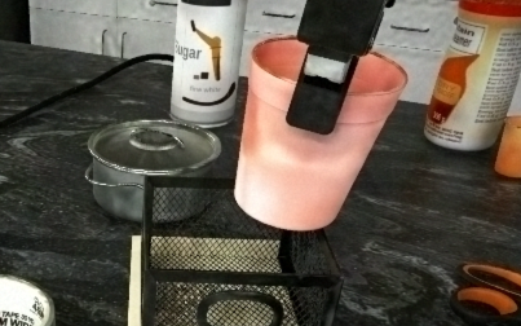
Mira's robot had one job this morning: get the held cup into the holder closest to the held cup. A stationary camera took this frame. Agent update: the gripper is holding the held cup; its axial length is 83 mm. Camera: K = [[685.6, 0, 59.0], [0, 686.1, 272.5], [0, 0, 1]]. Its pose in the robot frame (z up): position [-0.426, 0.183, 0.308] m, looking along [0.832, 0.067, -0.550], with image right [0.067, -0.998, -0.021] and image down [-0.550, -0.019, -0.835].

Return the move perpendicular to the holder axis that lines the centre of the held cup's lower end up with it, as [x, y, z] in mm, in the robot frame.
[-7.5, 29.6, 0.0]
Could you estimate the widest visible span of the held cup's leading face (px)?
102
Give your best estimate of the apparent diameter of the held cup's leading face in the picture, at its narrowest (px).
48
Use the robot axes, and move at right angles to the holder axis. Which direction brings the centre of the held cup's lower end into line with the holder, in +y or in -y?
+y
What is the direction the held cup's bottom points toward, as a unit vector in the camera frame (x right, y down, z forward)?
[-0.06, 0.79, 0.61]
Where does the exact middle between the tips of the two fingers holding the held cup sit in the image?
(320, 115)
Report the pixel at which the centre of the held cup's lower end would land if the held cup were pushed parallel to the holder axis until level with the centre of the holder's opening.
(282, 214)
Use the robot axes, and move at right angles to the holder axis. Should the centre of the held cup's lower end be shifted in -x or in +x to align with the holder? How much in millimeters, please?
7.5 mm -x
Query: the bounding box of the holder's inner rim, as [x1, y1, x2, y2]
[147, 176, 340, 275]
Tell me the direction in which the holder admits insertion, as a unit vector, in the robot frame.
[0.00, 0.00, -1.00]
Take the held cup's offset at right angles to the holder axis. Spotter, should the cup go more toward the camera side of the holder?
Yes
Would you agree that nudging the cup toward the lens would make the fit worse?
No
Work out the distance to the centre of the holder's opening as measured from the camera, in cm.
40.1 cm
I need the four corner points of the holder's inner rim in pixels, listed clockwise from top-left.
(147, 176), (299, 180), (340, 275), (148, 268)
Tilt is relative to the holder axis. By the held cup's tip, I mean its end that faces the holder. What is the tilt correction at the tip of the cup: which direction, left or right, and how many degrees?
Right, 6°
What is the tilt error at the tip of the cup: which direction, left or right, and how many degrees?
Left, 6°
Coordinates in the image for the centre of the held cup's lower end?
(283, 204)
